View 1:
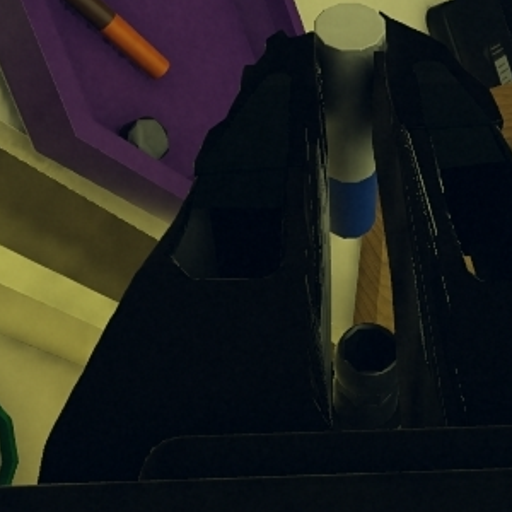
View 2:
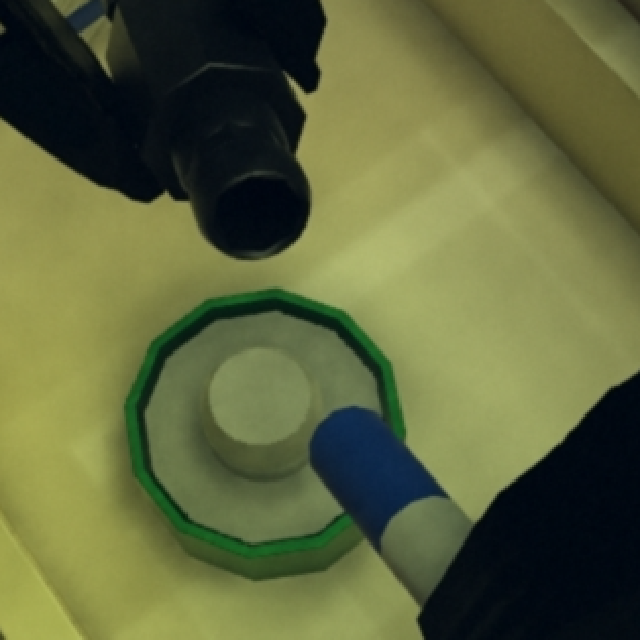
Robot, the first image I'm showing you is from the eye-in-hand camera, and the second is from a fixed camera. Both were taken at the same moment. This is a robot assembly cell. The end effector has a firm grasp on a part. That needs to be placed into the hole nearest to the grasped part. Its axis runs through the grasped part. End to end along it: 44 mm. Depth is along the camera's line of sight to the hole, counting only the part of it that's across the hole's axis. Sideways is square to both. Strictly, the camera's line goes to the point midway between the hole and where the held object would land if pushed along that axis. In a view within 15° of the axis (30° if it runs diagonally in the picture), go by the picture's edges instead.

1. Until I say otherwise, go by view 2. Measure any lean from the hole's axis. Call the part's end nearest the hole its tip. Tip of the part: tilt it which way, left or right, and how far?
11° to the right

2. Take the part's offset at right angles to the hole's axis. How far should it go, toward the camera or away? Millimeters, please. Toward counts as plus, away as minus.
+5 mm
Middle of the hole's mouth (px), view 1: [369, 348]
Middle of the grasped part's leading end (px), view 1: [349, 219]
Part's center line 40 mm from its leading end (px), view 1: [349, 48]
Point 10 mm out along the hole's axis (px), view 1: [371, 317]
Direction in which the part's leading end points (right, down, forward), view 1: [-0.03, 0.59, 0.80]
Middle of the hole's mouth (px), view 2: [257, 217]
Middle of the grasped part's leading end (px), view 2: [343, 438]
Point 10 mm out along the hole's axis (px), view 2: [278, 264]
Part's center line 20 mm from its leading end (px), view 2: [438, 554]
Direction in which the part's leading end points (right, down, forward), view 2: [-0.32, -0.43, 0.85]
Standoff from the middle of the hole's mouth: 35 mm
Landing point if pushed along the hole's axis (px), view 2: [262, 251]
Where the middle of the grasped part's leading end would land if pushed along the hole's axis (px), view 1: [345, 339]

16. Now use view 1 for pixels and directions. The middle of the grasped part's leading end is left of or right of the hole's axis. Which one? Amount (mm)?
Left, 5 mm

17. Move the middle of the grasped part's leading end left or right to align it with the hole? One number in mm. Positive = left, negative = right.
-5
